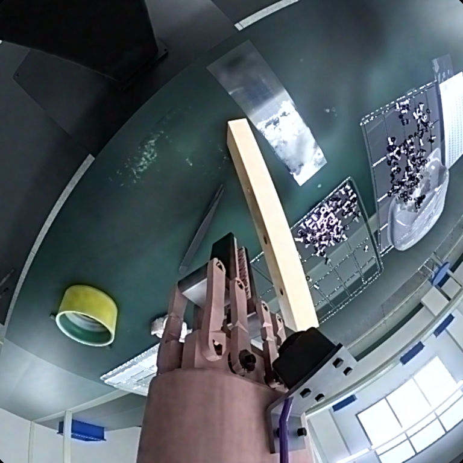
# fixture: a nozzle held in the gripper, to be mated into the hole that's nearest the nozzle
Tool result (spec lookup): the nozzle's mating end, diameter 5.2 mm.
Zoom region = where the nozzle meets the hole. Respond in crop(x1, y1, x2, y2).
crop(210, 180, 310, 280)
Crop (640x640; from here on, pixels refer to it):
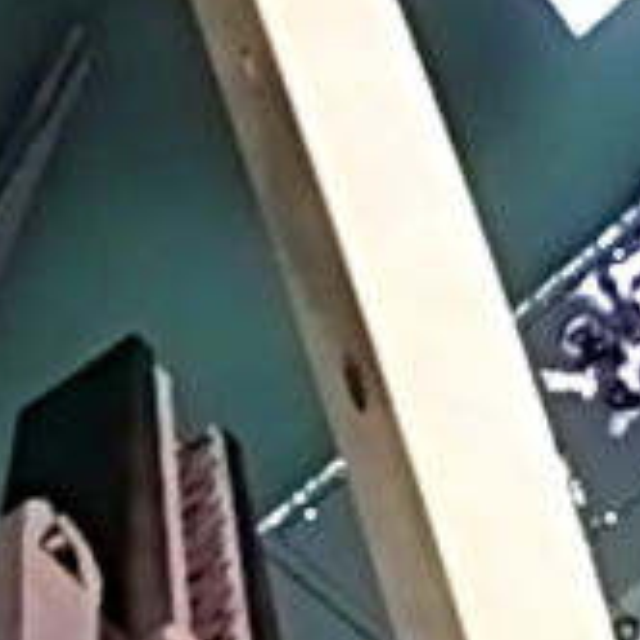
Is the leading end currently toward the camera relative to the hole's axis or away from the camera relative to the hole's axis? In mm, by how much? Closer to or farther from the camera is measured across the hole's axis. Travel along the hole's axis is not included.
7 mm away
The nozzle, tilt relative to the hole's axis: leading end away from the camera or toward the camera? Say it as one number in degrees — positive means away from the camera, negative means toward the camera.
-5
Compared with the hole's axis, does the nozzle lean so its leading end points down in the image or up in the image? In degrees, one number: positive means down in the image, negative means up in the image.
-4
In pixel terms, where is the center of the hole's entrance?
(353, 379)
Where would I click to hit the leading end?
(173, 435)
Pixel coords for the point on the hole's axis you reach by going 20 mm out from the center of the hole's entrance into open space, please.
(206, 422)
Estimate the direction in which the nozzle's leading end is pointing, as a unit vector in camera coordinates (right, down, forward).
[0.94, -0.33, 0.03]
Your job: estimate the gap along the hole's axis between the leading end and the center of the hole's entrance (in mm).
24
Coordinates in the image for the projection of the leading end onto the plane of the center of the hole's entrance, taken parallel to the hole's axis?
(342, 386)
